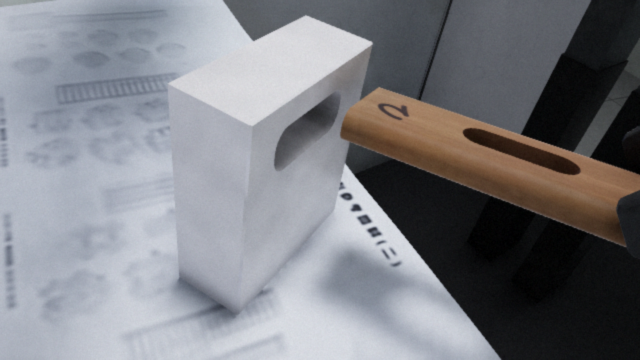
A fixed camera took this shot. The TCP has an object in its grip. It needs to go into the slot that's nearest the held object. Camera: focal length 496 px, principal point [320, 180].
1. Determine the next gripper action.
Swing the object's back end 5 deg down in the image, pivoting on its leading end. Roll it 8 deg counterclockwise, as seen from its back end. Move the object 10.9 mm down in the image and 9.9 mm closer to the camera. Then push it straight in.
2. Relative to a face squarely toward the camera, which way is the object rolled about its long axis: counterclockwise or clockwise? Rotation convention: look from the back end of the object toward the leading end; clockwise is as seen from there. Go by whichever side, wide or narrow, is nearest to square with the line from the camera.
counterclockwise
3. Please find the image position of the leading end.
[361, 111]
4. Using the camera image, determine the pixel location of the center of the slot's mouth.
[309, 129]
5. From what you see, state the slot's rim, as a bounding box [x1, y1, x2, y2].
[274, 91, 340, 171]
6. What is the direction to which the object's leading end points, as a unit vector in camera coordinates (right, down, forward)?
[-0.88, -0.37, 0.31]
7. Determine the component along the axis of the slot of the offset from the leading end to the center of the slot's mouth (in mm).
8.6
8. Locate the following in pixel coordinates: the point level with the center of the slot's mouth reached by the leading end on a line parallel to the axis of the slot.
[336, 100]
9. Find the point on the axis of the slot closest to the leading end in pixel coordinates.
[335, 142]
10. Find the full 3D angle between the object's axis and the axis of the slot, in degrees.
5
